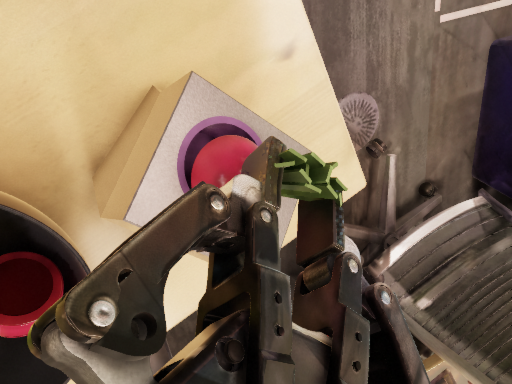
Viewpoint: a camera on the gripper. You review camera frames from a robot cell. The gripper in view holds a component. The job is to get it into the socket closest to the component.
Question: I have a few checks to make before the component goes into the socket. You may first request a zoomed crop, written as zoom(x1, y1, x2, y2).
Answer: zoom(50, 50, 320, 320)
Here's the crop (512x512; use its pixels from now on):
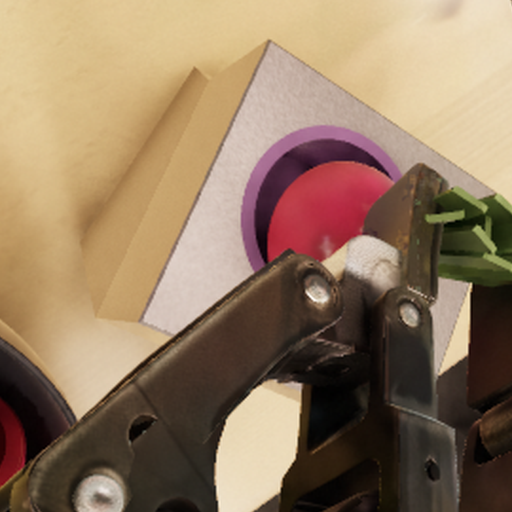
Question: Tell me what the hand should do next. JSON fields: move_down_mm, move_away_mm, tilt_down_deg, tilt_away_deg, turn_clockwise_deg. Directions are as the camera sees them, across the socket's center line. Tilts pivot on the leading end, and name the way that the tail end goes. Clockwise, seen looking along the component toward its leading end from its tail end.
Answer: {"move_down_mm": -7.1, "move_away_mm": 0.0, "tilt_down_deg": -1, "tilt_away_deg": 2, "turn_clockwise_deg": 0}
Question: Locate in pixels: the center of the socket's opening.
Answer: [334, 224]
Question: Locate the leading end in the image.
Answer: [346, 247]
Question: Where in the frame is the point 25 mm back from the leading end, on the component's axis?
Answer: [391, 243]
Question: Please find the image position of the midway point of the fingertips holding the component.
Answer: [456, 229]
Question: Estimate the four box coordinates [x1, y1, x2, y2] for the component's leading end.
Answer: [266, 162, 418, 332]
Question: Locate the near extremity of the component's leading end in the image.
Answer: [266, 258]
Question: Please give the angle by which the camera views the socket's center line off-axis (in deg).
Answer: 29°
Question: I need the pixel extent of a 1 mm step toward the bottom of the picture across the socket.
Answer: 3.4
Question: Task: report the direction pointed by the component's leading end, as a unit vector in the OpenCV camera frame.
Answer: [-0.51, 0.01, 0.86]
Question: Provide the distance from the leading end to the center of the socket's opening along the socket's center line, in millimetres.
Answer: 5.3 mm
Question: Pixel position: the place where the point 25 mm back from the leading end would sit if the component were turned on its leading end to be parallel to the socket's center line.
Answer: [394, 242]
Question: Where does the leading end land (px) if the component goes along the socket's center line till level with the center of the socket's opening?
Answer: [337, 248]
